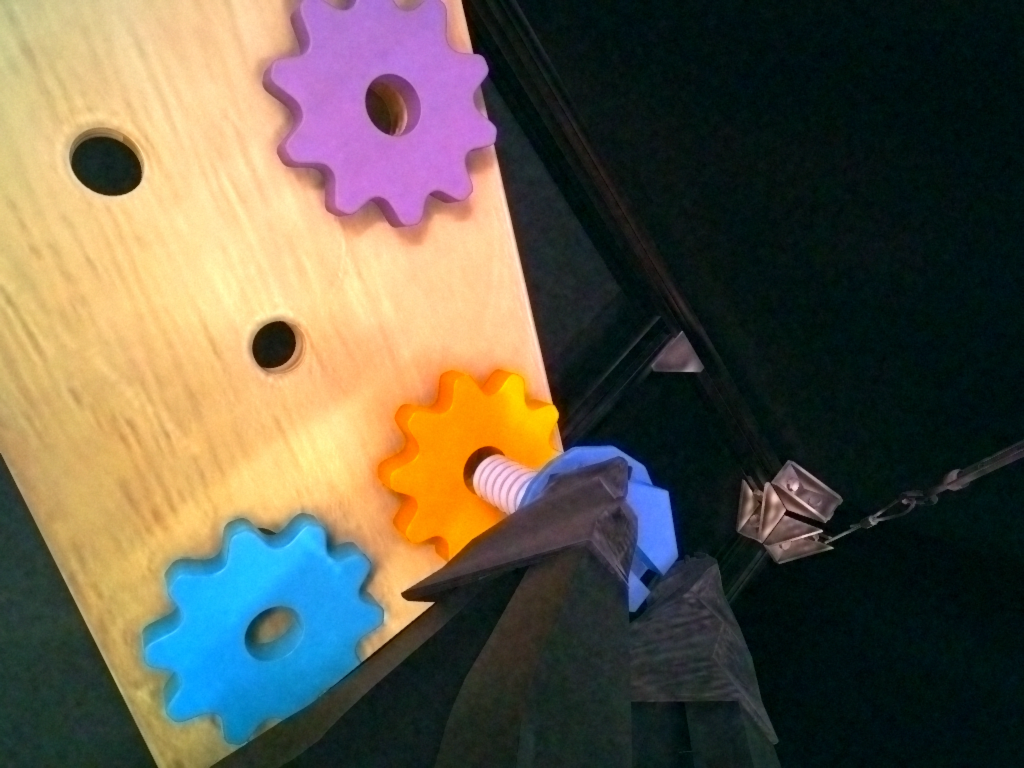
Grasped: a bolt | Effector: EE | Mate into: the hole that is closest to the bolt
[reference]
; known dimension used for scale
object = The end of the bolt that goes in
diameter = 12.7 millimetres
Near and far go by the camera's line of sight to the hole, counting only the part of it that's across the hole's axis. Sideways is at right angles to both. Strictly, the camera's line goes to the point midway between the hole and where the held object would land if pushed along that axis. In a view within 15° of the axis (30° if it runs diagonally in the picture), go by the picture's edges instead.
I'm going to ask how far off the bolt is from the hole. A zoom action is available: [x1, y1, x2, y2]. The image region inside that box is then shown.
[430, 370, 590, 530]
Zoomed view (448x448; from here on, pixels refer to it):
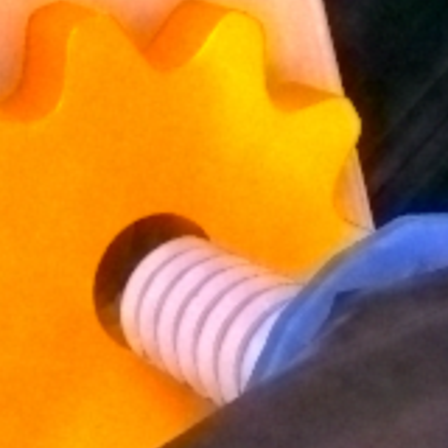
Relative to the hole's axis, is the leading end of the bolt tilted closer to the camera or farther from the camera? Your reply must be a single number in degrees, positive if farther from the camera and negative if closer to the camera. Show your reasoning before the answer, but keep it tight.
If it were straight, the bolt would be seen about 33° from end-on
It's seen about 28° from end-on
Its back end leans 33 - 28 = 5° closer to the camera, so its leading end points farther from the camera
Answer: +5
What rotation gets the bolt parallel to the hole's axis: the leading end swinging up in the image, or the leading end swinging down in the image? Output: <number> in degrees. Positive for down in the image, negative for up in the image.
0
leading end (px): (174, 292)
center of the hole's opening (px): (157, 283)
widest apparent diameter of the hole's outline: 143 px
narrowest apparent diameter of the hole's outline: 118 px
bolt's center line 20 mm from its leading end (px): (273, 343)
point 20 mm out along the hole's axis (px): (268, 342)
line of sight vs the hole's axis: 33°
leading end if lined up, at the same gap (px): (176, 292)
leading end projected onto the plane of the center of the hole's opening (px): (155, 282)
